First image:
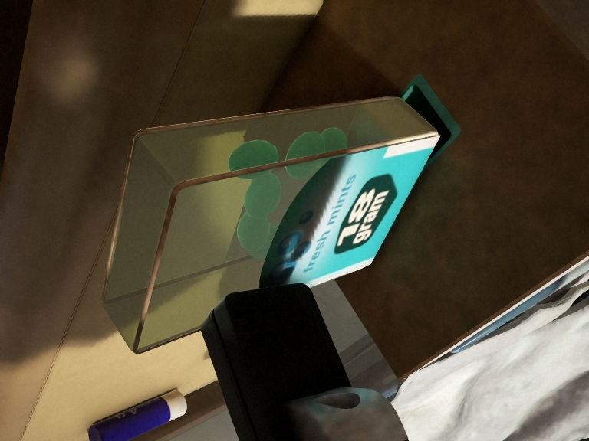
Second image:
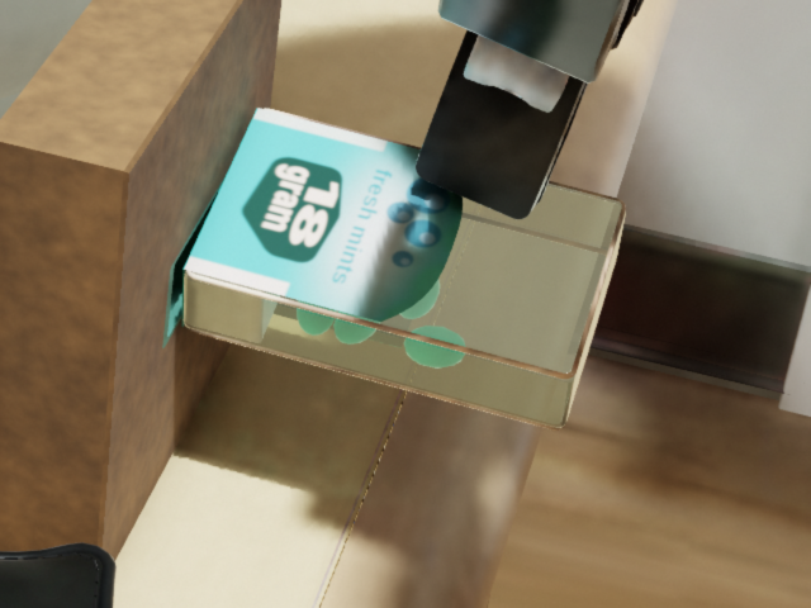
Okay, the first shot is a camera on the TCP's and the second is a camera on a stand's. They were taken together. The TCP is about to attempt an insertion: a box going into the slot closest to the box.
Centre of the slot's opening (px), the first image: (380, 167)
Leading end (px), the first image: (383, 185)
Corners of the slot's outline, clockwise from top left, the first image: (414, 82), (454, 133), (352, 240), (322, 195)
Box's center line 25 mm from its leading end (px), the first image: (309, 206)
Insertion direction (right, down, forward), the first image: [0.74, -0.23, 0.63]
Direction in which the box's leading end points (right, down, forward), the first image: [0.74, -0.22, 0.64]
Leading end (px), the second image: (220, 215)
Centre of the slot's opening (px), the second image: (209, 236)
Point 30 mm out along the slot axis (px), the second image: (372, 276)
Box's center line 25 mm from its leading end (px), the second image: (356, 249)
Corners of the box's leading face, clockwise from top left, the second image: (258, 104), (256, 161), (180, 330), (180, 274)
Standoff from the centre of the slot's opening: 1.2 mm
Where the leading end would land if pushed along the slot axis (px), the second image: (213, 213)
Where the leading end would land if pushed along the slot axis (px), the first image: (386, 184)

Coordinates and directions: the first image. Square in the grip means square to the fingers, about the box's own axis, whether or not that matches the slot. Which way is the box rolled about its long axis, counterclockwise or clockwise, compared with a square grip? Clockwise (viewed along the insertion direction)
Counterclockwise

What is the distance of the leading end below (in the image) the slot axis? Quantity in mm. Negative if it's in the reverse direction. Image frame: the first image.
4.2

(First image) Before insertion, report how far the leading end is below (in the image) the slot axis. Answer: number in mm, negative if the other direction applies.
4.2

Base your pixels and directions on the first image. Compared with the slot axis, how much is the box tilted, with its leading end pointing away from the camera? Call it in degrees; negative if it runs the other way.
0

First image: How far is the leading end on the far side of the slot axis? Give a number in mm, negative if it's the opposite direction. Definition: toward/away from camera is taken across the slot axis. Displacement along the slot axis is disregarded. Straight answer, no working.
-0.5

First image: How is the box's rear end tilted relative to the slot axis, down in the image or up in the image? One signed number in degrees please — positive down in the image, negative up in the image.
-1

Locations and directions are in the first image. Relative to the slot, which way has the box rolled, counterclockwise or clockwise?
Counterclockwise

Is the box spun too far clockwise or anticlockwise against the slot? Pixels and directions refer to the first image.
anticlockwise

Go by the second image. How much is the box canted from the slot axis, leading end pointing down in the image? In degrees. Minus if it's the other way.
-1
